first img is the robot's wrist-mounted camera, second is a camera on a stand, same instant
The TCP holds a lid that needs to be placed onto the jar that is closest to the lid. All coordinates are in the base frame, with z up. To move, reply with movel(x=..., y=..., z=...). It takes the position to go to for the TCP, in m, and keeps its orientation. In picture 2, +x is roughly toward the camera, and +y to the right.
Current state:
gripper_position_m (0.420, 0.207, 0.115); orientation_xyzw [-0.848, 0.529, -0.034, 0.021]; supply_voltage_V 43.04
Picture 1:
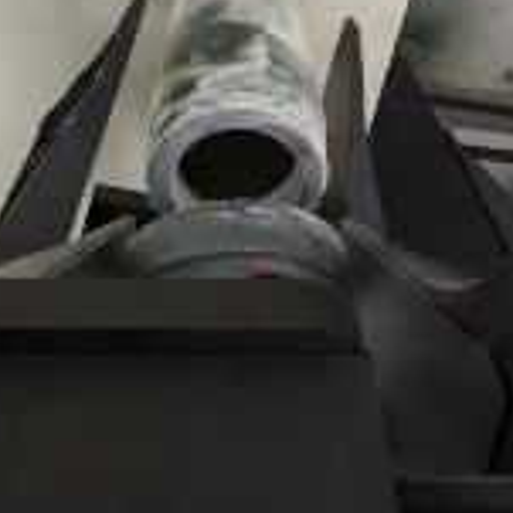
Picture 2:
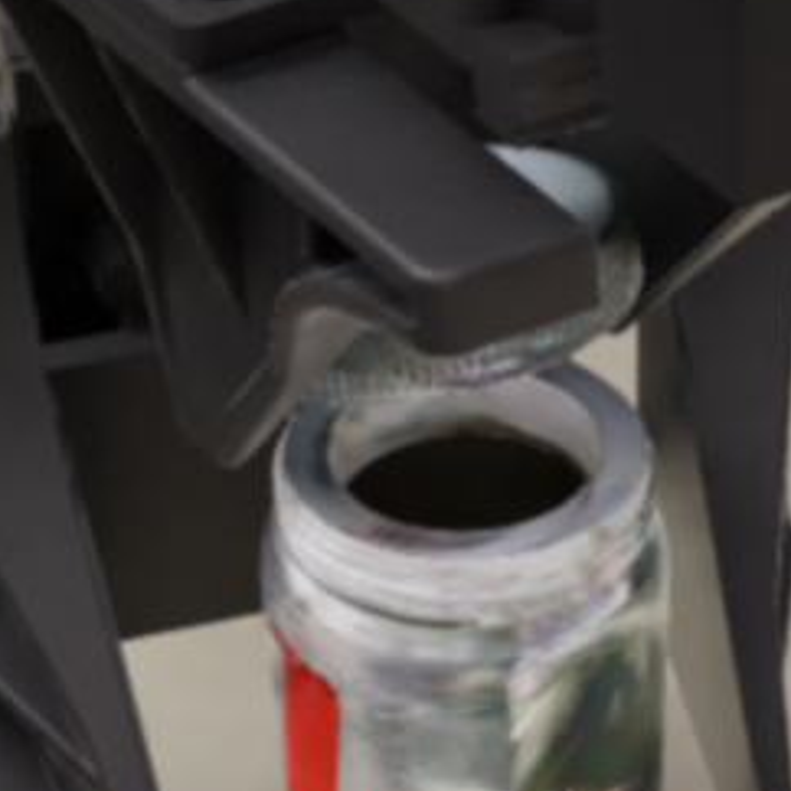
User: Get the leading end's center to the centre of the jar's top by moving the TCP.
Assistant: movel(x=0.428, y=0.210, z=0.100)
